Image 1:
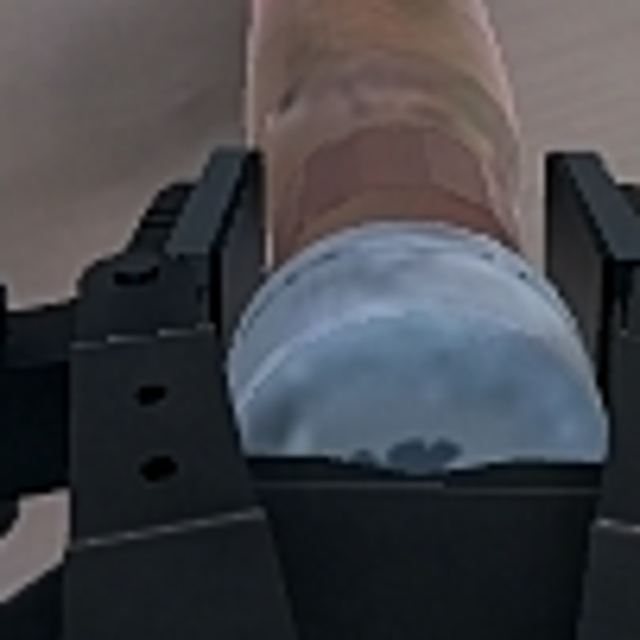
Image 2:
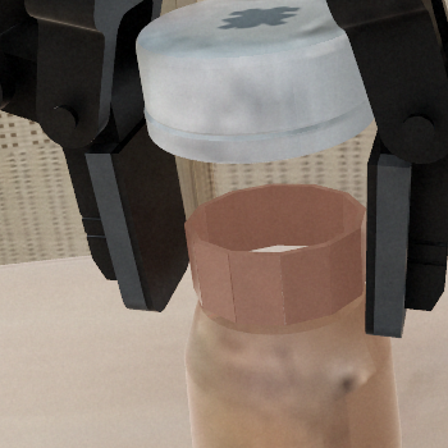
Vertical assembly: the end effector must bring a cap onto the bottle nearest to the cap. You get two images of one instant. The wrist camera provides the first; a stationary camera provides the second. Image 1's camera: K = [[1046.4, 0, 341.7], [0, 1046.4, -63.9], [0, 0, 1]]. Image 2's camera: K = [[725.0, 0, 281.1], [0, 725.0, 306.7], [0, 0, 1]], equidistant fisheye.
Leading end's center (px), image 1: (406, 391)
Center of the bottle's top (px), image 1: (398, 296)
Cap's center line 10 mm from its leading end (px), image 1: (410, 448)
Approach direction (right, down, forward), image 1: [0.01, -0.30, 0.96]
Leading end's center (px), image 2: (262, 111)
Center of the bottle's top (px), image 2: (275, 214)
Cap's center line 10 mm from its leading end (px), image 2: (256, 58)
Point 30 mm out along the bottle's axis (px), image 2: (264, 61)
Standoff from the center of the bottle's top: 21 mm
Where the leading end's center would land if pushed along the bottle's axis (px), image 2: (270, 221)
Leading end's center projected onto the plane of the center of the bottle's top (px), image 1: (399, 275)
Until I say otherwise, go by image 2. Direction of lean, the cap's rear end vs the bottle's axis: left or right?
Left
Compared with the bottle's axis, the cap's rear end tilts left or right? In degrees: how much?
1.9 degrees left
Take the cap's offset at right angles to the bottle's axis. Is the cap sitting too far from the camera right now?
No
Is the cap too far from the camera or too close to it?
Too close to the camera, by 3 mm.
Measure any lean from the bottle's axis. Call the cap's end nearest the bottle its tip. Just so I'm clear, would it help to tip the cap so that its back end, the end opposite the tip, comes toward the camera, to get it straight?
No
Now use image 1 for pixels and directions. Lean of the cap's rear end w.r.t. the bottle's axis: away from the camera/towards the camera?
Towards
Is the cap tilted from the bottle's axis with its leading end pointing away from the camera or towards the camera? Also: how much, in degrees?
8.1 degrees away
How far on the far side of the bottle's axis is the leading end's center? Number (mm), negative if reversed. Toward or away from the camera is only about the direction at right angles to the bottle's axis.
-3
